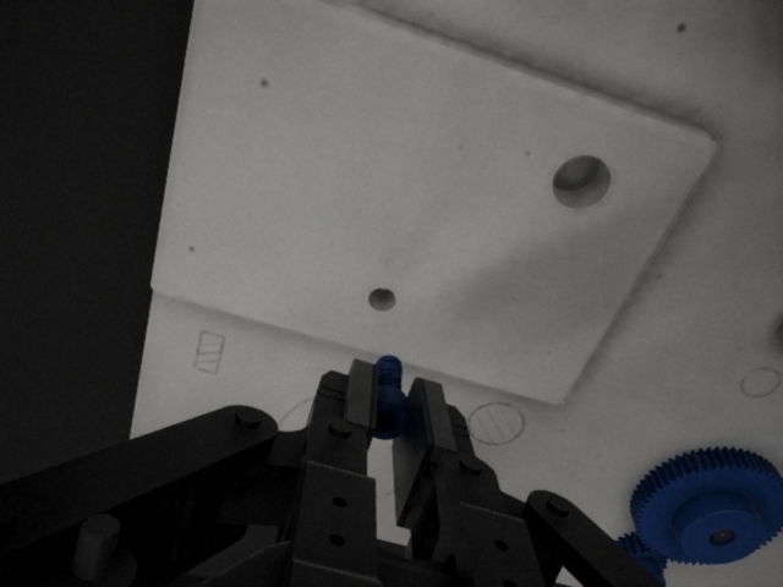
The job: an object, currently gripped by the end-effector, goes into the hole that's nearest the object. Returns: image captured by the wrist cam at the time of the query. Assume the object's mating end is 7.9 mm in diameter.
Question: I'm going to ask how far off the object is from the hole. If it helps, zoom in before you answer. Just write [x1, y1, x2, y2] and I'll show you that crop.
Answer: [290, 220, 540, 470]
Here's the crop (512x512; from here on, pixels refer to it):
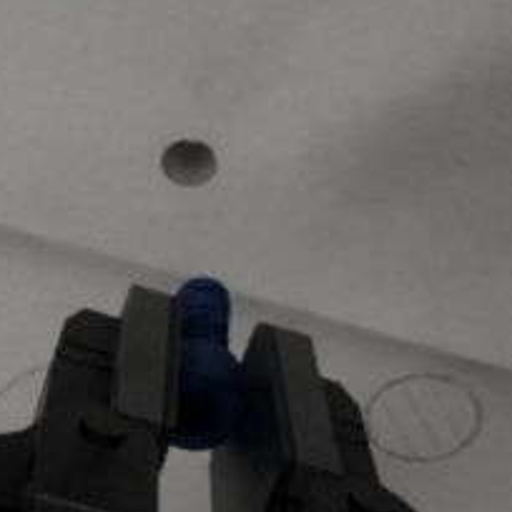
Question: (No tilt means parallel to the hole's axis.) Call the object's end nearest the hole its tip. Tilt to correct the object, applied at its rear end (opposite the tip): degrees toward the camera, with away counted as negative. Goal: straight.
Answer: -8°
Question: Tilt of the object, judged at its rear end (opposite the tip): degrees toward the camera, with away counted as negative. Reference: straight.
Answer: 8°
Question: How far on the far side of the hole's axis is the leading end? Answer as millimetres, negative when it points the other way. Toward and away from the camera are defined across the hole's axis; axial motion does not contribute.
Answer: 3
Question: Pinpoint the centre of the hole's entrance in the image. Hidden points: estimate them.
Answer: [189, 164]
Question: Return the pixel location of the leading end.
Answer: [203, 300]
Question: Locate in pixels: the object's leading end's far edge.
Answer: [201, 324]
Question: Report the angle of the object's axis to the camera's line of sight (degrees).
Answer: 30
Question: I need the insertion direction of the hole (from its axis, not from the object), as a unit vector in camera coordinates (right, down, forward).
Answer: [0.04, -0.53, 0.85]
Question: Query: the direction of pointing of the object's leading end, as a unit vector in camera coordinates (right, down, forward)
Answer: [0.04, -0.41, 0.91]
